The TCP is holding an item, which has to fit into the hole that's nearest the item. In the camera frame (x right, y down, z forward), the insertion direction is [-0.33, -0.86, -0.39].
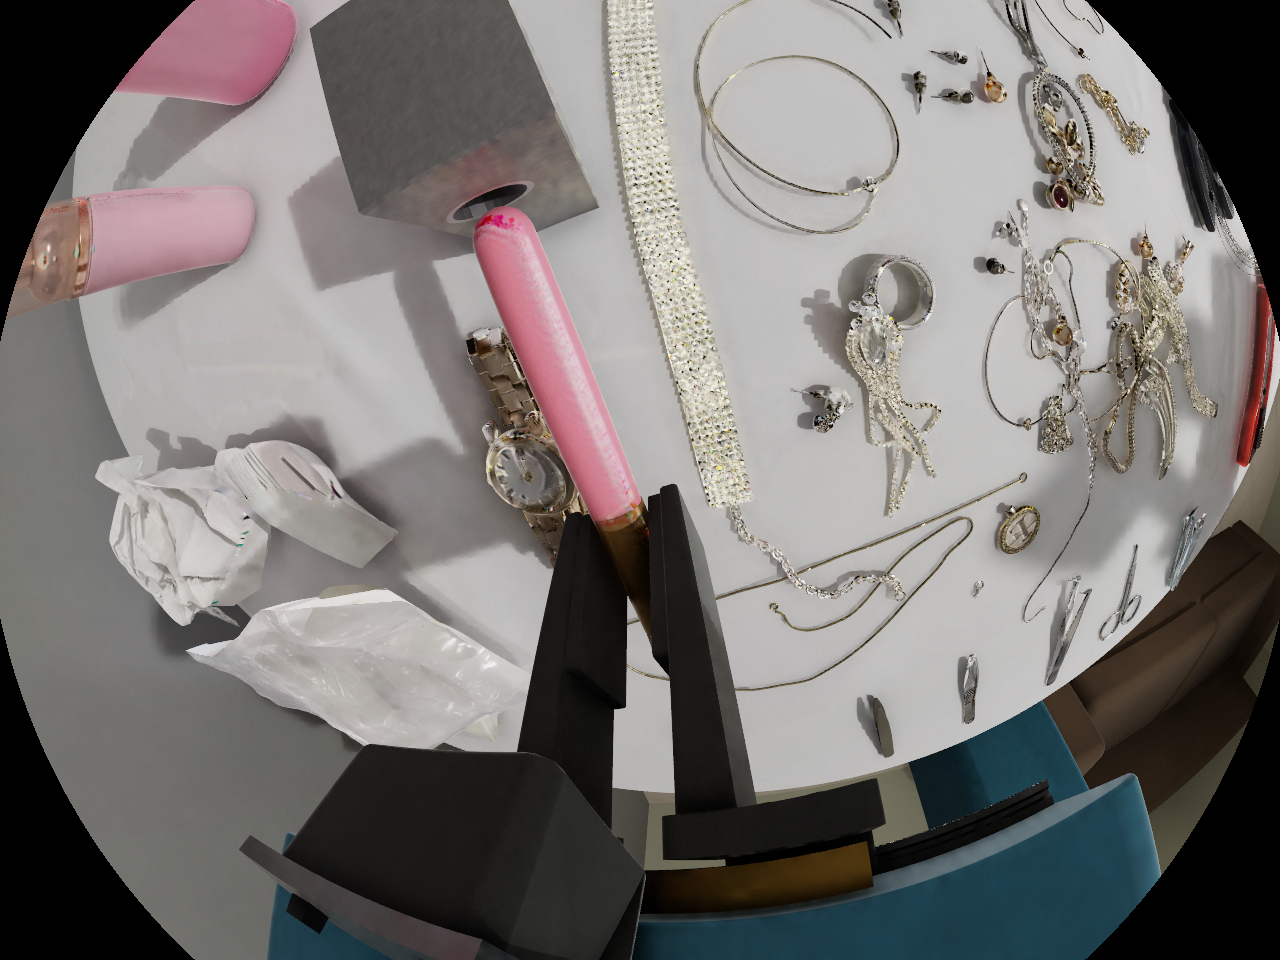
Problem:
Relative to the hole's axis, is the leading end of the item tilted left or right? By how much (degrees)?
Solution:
0.9° left
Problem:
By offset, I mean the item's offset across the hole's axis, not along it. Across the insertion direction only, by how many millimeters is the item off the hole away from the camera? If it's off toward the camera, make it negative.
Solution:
+3.3 mm
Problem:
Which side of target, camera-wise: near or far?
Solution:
Far.
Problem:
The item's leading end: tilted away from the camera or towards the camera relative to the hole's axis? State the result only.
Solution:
away
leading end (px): [492, 210]
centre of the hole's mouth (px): [489, 202]
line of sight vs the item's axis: 72.6°
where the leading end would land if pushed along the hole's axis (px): [491, 206]
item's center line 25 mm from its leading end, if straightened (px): [535, 317]
